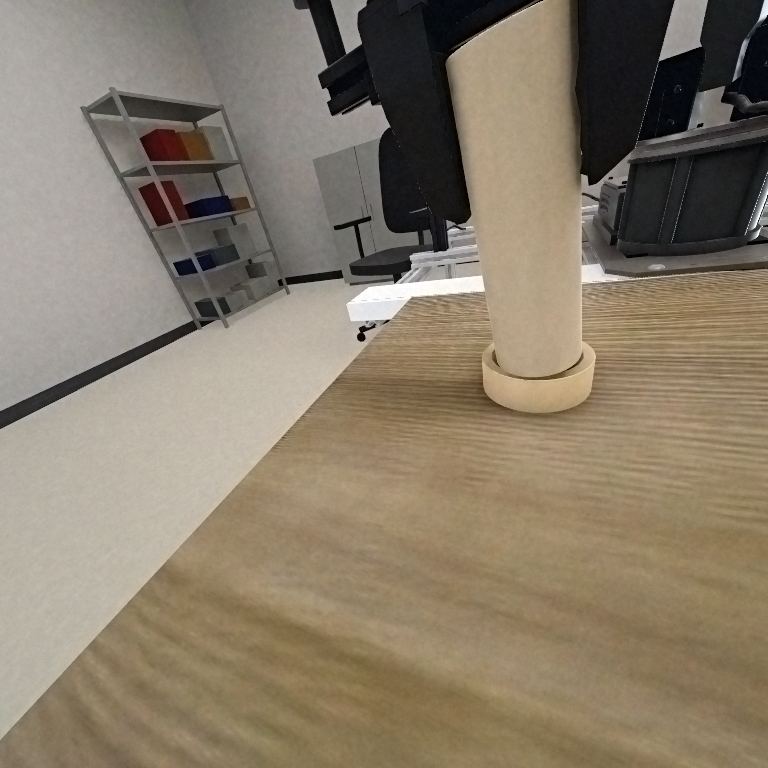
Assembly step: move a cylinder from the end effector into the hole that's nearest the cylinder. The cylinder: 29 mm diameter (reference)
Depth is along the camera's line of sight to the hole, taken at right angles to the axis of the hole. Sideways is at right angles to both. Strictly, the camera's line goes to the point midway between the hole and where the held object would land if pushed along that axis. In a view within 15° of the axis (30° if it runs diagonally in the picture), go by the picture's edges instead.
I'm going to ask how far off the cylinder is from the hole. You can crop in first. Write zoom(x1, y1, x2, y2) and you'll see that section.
zoom(298, 0, 768, 470)
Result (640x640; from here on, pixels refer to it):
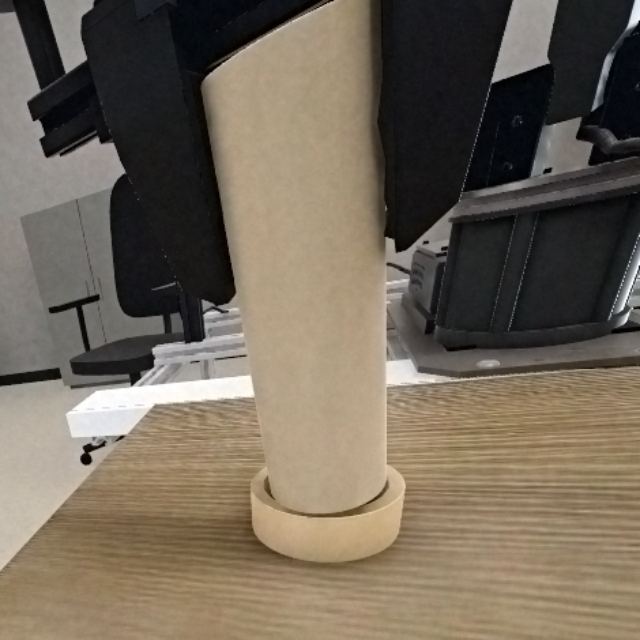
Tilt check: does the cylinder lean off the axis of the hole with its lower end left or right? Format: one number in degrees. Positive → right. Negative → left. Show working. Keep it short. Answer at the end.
Lower end at (325, 482)
50 mm back along its center line: (308, 293)
If it were straight, that would be at (334, 282)
The difference has a component of 25.8 px left
At about 5.1 px/mm, that's 25.8 / 5.1 = 5.1 mm
Its rear end leans asin(5.1 / 50) = 6° that way, so its lower end points right
Answer: +6
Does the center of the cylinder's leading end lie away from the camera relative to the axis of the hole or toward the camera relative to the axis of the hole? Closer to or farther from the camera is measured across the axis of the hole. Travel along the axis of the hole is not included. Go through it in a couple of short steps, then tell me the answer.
Lower end at (325, 482), hole at (322, 481)
Gap along the axis ≈ 2.9 mm
Pushed straight in, it lands at (324, 491)
Its miss has a component of 10.0 px toward the camera
Scale that way ≈ 1.65 px/mm
Offset = 10.0 / 1.65 = 6.1 mm
Answer: toward
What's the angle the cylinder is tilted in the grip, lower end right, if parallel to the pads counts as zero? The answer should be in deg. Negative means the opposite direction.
0
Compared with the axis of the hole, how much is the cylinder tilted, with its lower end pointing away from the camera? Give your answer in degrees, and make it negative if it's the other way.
+7
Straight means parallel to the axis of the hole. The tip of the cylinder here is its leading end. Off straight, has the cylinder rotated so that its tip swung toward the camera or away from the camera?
Away from the camera
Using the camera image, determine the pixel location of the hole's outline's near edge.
(321, 510)
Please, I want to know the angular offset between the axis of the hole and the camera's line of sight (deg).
62°
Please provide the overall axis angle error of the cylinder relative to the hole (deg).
9°
